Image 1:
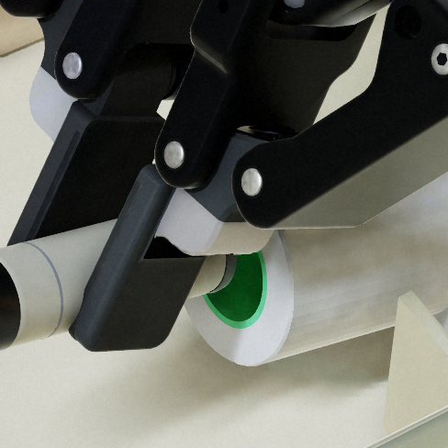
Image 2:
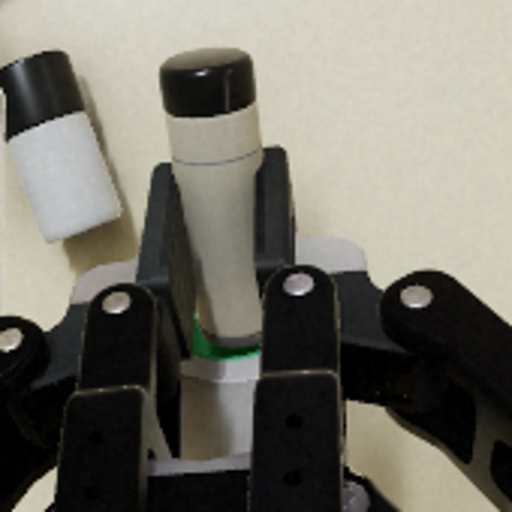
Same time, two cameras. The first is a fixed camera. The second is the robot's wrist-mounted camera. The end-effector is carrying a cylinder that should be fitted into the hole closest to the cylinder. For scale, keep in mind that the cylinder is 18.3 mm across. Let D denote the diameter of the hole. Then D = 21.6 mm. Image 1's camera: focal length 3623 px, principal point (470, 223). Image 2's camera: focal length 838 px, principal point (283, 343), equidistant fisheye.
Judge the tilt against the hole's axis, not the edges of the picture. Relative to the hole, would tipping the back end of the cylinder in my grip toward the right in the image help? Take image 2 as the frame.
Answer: Yes
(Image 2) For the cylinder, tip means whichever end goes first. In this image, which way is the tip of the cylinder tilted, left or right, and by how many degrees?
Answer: Right, 3 degrees
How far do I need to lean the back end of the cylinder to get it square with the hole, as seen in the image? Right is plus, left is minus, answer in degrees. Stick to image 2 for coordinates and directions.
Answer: 3°
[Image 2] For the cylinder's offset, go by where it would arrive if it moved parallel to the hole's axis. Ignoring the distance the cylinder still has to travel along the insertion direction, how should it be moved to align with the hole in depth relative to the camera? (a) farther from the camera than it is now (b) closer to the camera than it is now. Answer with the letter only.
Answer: a
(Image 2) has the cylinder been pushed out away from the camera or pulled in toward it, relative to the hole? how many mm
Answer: pulled in toward the camera, 4.9 mm
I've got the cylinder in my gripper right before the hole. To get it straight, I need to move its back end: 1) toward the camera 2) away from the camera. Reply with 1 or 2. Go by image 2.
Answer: 2
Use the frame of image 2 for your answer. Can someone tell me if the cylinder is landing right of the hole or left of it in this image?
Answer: It's landing right of it.
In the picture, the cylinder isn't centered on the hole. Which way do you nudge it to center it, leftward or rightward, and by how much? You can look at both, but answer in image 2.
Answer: Leftward, 2.2 mm
